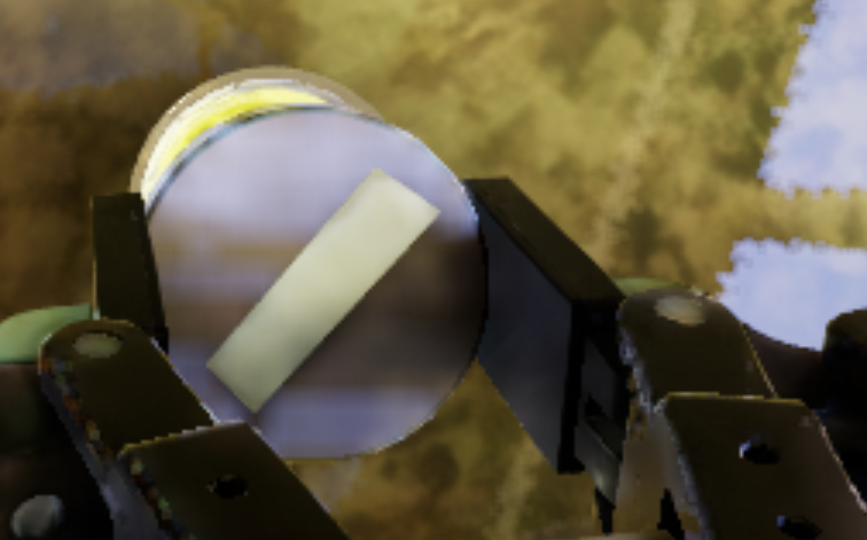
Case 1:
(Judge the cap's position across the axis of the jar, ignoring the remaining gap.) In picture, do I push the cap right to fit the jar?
No
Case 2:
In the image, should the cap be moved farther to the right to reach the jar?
No
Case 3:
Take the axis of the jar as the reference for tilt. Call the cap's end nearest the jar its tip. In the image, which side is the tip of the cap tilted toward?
Left
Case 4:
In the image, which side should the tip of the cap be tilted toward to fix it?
Right
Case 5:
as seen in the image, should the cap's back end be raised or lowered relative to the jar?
it should be raised.
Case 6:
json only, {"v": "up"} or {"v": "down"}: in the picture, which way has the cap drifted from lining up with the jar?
{"v": "down"}
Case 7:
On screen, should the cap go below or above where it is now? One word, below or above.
above
